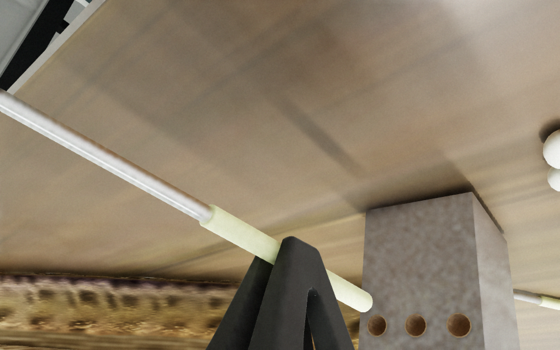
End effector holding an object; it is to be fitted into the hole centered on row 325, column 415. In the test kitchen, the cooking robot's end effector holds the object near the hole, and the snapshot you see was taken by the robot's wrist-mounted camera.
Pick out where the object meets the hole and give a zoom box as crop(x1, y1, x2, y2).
crop(300, 220, 430, 350)
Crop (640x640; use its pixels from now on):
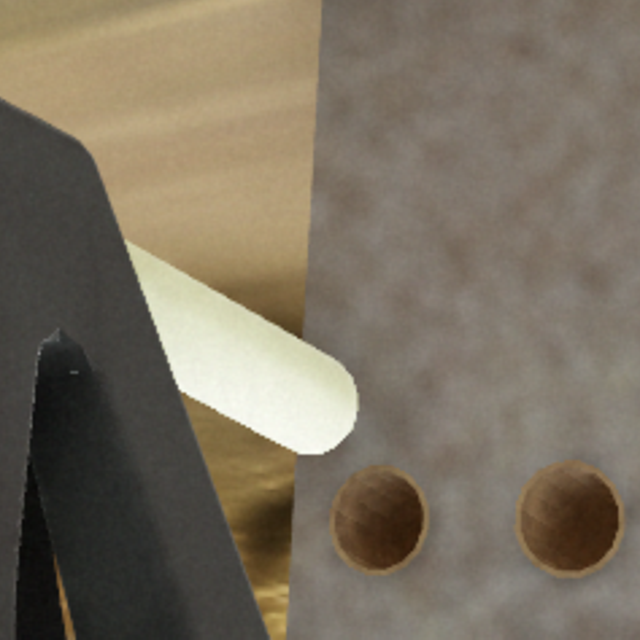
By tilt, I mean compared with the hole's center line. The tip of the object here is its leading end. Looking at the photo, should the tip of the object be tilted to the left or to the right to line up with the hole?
To the left.
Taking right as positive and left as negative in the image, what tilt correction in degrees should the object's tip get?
-2°
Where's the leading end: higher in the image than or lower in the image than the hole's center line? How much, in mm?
4.2 mm higher
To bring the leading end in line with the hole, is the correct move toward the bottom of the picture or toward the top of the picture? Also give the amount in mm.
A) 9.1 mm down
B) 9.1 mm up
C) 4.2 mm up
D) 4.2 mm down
D
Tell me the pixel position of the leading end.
(327, 412)
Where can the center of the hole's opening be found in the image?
(568, 518)
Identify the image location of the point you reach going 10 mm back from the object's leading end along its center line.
(256, 373)
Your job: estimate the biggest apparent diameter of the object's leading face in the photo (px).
91
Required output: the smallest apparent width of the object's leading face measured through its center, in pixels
77
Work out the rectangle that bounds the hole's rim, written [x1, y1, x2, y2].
[520, 467, 618, 571]
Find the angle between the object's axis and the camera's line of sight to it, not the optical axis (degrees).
34
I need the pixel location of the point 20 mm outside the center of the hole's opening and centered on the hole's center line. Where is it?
(455, 445)
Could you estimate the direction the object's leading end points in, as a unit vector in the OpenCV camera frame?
[0.63, 0.47, 0.62]
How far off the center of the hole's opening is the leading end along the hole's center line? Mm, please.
21.0 mm
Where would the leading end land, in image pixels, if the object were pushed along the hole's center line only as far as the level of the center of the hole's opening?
(451, 489)
